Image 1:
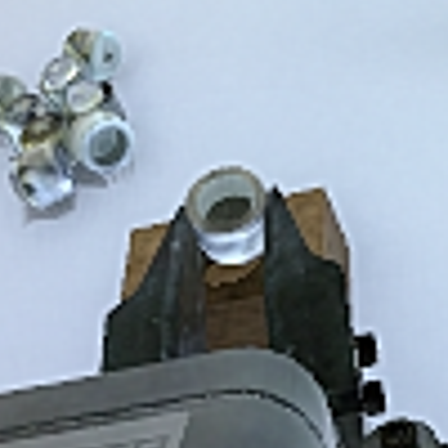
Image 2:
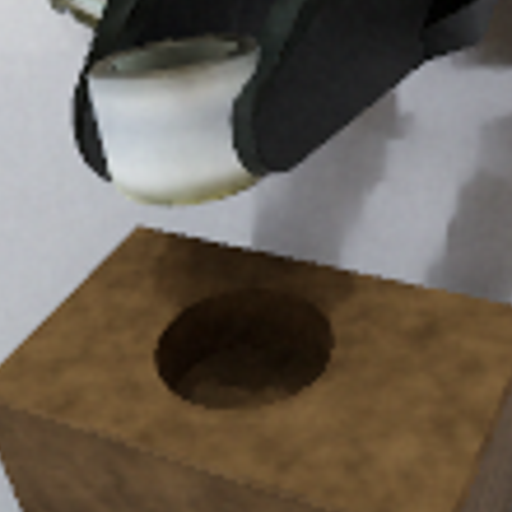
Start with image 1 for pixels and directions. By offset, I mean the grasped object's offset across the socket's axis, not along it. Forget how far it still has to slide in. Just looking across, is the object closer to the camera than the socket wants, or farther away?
closer
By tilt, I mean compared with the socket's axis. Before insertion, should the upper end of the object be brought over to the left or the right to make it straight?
left
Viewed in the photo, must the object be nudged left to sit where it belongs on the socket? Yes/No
Yes
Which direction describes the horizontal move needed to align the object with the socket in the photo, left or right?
Left
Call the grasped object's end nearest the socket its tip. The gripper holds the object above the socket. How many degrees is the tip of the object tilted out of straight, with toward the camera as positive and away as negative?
-13°
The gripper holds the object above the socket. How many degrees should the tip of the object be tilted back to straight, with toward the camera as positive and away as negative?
+13°
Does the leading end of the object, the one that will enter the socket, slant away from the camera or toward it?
away
